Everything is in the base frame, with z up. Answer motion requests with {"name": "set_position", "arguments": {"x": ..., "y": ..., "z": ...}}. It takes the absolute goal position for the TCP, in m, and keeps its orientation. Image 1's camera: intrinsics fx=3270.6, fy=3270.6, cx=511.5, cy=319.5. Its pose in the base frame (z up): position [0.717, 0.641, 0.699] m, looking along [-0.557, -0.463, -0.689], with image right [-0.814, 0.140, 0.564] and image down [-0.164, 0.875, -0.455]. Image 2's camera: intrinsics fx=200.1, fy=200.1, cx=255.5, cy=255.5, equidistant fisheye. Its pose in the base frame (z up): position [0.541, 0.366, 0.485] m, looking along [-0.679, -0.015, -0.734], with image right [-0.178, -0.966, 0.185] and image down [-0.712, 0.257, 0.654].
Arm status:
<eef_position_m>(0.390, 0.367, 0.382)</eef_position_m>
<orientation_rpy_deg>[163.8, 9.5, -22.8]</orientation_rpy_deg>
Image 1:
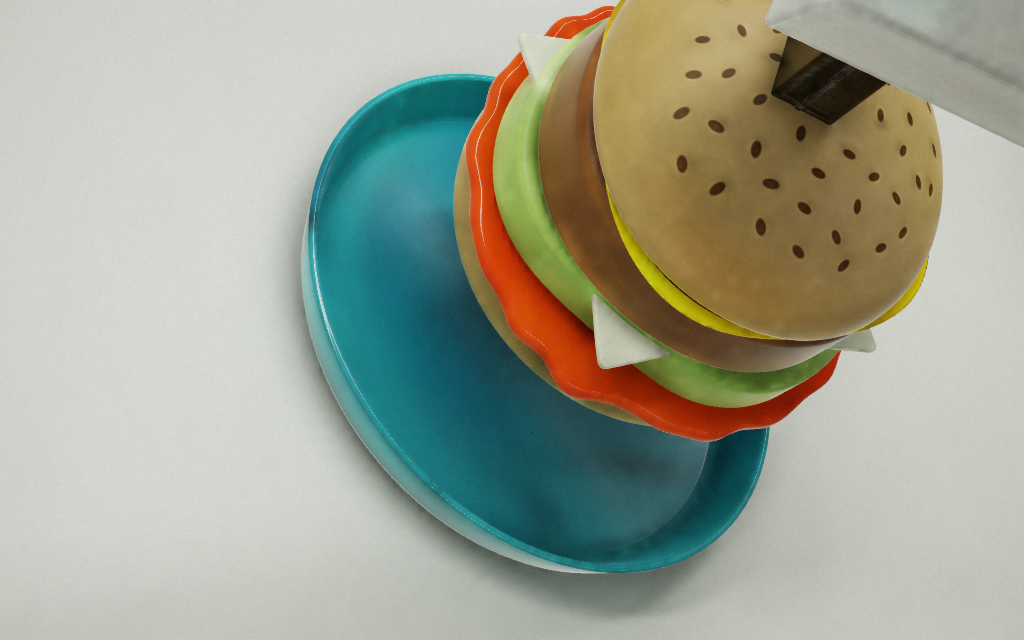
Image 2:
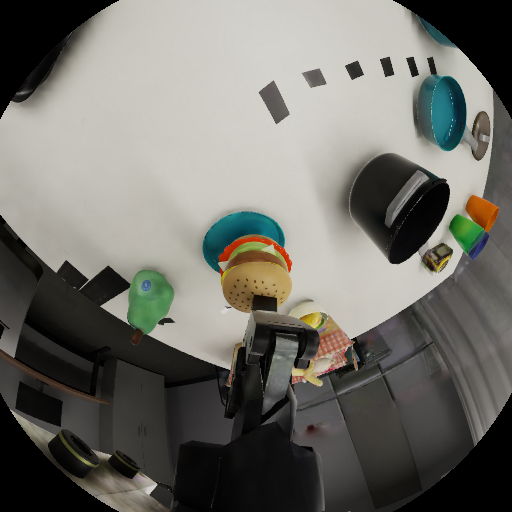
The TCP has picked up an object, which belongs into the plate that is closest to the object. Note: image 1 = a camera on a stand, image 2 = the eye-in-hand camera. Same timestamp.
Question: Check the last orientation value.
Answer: [163.8, 9.5, -22.8]
